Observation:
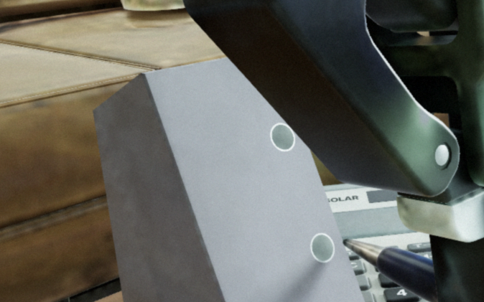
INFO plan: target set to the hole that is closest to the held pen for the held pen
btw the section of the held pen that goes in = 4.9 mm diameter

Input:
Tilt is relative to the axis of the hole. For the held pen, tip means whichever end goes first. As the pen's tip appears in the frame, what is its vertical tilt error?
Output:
Tip tilted up
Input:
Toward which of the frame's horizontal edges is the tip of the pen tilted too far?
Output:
Toward the top edge
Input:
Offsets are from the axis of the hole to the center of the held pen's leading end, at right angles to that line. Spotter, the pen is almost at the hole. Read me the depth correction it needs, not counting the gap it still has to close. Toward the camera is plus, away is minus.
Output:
+6.4 mm
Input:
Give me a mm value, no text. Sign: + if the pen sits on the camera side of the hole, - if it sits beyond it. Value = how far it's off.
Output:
-6.4
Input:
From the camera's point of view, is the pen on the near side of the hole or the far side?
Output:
The far side.
